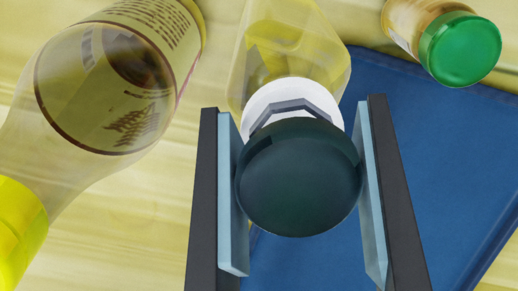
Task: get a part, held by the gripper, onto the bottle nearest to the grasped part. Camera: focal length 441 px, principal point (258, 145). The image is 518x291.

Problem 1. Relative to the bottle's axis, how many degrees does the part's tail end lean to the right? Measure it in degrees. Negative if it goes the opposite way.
-3.4
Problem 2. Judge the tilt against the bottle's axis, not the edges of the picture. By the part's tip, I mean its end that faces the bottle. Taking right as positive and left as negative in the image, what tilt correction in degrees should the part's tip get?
-3.4°
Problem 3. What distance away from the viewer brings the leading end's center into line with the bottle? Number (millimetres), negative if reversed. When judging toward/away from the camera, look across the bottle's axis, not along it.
+2
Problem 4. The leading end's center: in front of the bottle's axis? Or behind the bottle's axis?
in front
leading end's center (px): (297, 172)
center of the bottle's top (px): (293, 145)
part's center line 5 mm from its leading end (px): (298, 182)
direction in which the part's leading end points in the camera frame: [0.07, -0.45, 0.89]
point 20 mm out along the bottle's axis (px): (298, 180)
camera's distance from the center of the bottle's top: 13.3 cm
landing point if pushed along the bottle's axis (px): (293, 139)
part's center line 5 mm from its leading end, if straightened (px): (299, 182)
